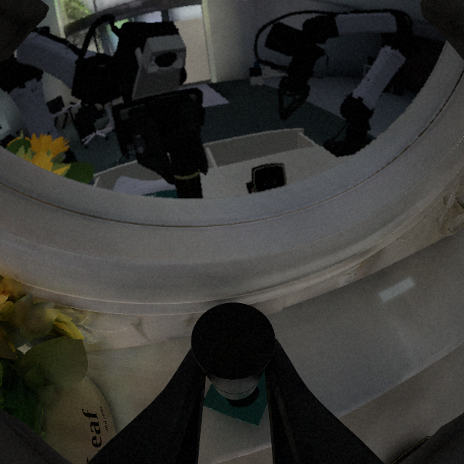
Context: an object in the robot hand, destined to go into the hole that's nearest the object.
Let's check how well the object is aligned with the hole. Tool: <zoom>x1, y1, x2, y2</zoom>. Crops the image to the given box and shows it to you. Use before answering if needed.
<zoom>180, 320, 300, 440</zoom>
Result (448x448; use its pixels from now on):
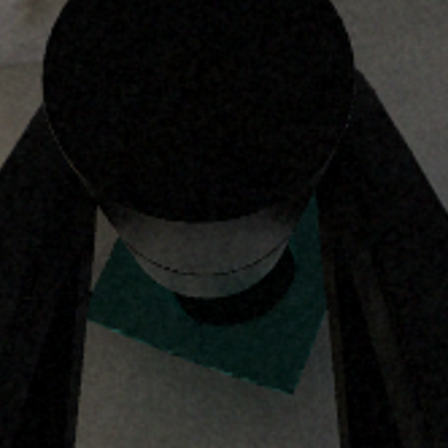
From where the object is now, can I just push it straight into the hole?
Not yet. Tilt the object's tail end 3.9 degrees to the left, pivoting on its lower end. Shift the object 1 mm to the right and 3 mm toward the bottom of the picture. Then push it straight in.
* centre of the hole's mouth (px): [223, 256]
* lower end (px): [207, 222]
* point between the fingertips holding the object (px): [206, 106]
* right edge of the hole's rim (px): [297, 253]
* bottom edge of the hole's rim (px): [224, 325]
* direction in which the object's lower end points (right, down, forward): [0.02, 0.71, 0.70]
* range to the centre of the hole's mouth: 16.0 cm
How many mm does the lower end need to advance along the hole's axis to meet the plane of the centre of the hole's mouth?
Hard to tell when looking along the axis: about 12 to 29 mm. A look from the side would help.
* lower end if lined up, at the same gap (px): [215, 242]
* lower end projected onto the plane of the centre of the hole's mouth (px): [216, 239]
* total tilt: 3.9 degrees
